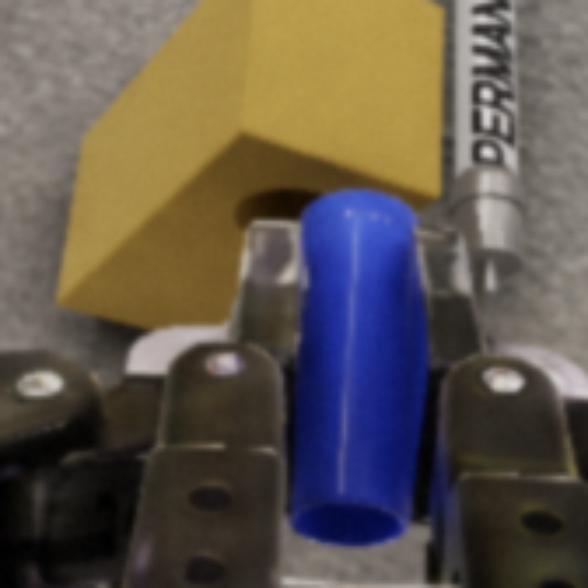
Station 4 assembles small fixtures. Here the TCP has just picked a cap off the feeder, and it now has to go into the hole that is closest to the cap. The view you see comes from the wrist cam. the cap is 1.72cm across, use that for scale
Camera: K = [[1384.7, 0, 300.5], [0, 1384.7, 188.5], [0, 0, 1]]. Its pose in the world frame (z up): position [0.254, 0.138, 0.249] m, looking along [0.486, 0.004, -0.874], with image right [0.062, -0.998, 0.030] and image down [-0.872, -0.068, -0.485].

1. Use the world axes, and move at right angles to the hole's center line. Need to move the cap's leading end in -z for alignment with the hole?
yes

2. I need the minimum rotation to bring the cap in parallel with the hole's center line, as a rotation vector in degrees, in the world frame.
[0, -6, 0]

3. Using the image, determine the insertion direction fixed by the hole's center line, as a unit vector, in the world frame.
[1.00, 0.00, 0.00]

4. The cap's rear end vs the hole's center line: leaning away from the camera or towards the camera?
towards

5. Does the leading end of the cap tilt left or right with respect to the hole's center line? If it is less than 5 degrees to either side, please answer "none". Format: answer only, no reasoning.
none

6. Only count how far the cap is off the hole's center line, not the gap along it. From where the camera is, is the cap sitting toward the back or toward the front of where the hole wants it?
front

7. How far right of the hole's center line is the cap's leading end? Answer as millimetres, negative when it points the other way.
9.7

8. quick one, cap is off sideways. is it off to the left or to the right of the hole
to the right

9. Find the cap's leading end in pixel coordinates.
(359, 221)

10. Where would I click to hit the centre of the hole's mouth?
(294, 219)

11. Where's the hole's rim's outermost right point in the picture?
(355, 222)

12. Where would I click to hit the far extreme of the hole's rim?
(294, 246)

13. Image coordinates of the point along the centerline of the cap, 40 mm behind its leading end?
(349, 484)

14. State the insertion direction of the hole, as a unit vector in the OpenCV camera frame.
[0.06, -0.87, 0.49]

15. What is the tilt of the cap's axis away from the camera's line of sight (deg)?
55.9 degrees

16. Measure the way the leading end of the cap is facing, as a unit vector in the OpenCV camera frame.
[0.06, -0.81, 0.58]

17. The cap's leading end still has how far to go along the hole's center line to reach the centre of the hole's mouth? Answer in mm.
9.7 mm

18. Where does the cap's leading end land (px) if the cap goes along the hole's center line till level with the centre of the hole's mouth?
(362, 162)

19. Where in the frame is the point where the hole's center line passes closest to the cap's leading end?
(290, 274)
